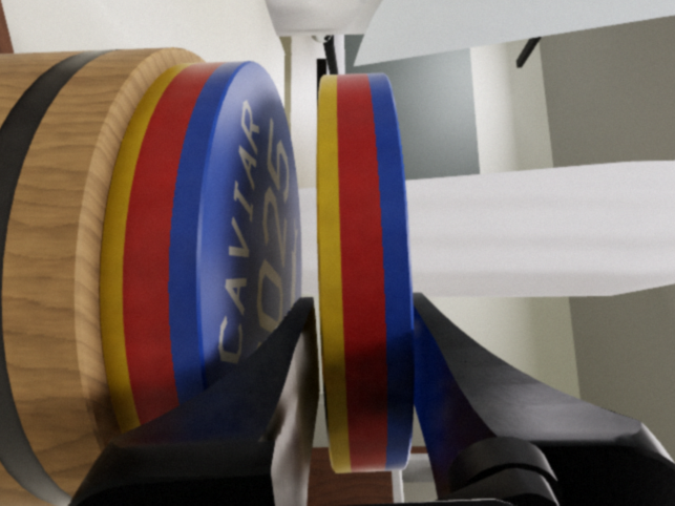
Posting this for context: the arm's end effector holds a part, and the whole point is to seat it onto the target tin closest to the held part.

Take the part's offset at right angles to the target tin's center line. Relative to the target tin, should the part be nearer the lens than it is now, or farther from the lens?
Nearer
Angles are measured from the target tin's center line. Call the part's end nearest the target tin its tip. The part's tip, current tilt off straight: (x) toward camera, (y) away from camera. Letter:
x
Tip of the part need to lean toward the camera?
No
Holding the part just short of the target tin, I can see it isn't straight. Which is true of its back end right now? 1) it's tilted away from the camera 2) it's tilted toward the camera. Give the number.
1
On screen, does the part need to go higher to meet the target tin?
Yes
